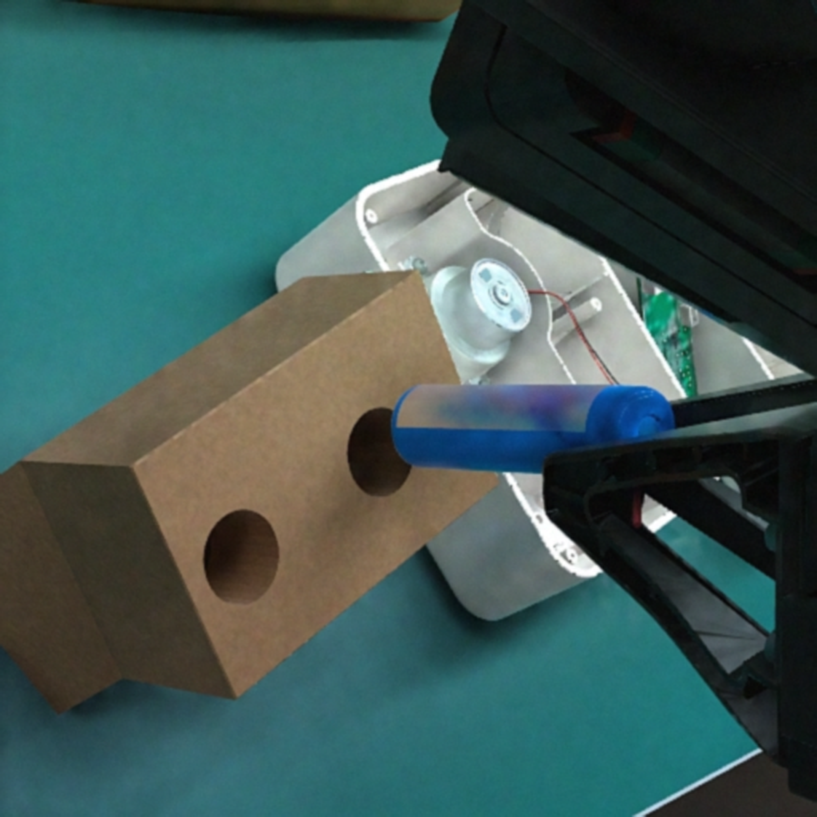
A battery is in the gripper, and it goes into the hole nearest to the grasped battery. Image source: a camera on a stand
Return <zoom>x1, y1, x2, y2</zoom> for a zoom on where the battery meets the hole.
<zoom>300, 180, 700, 580</zoom>
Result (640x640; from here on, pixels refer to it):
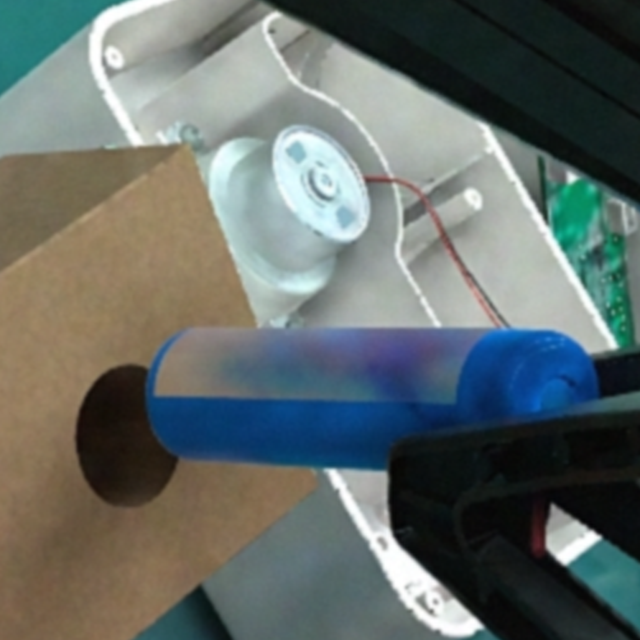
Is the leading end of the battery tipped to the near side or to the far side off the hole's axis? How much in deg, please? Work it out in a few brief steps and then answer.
If it were straight, the battery would be seen about 44° from end-on
It's seen about 43° from end-on
Its rear end leans 44 - 43 = 1° to the near side, so its leading end points to the far side
Answer: Far side, 1 deg
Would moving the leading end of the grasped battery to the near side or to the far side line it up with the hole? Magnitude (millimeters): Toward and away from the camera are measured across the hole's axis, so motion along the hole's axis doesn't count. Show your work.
Leading end at (191, 394), hole at (129, 436)
Gap along the axis ≈ 9.0 mm
Pushed straight in, it lands at (147, 393)
Its miss has a component of 16.4 px to the far side
Scale that way ≈ 5.28 px/mm
Offset = 16.4 / 5.28 = 3.1 mm
Answer: Near side, 3.1 mm
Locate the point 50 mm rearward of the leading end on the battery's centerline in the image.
(463, 401)
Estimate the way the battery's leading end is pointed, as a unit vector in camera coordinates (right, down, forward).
[-0.68, -0.01, 0.73]
